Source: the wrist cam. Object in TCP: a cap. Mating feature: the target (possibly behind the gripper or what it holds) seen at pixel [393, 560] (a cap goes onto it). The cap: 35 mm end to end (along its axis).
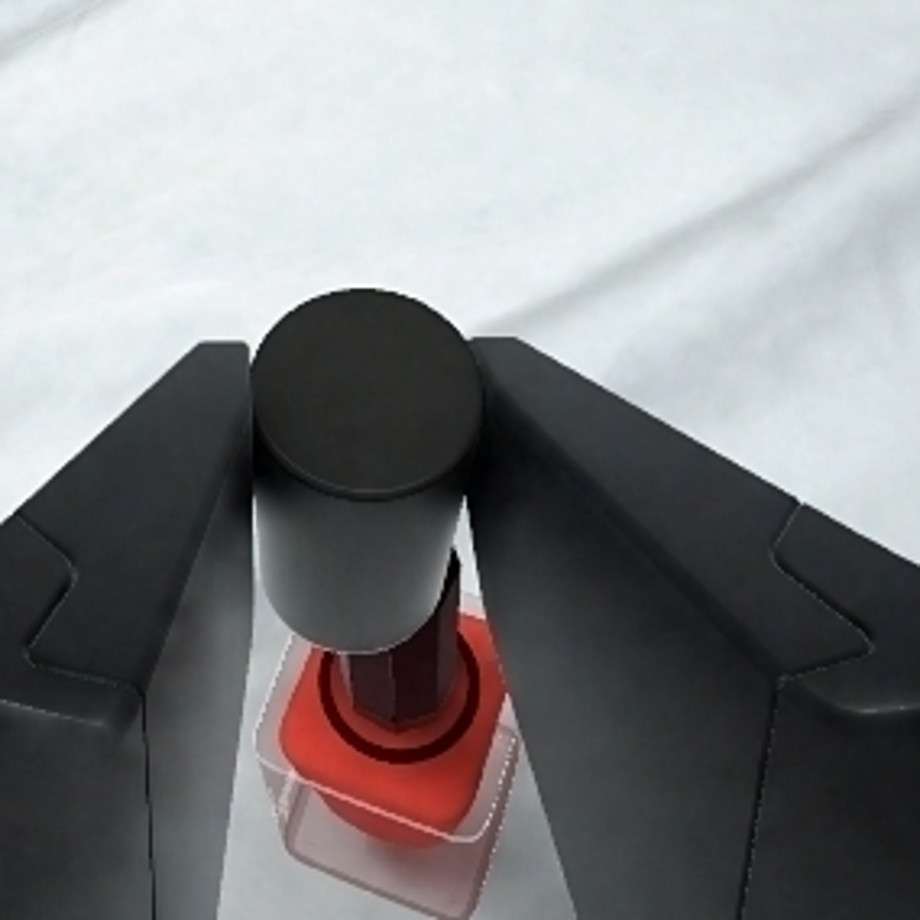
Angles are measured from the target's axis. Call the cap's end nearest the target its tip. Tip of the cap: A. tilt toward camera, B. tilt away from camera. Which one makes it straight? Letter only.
A

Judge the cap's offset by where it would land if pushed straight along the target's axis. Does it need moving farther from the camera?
Yes.

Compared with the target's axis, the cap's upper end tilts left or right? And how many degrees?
Right, 4°

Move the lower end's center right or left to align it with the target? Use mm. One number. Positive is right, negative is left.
4.0
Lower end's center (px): (351, 562)
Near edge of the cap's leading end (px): (356, 655)
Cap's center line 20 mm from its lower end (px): (358, 471)
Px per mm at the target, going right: 10.5
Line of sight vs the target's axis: 25°
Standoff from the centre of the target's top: 6.2 mm
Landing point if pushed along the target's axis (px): (354, 590)
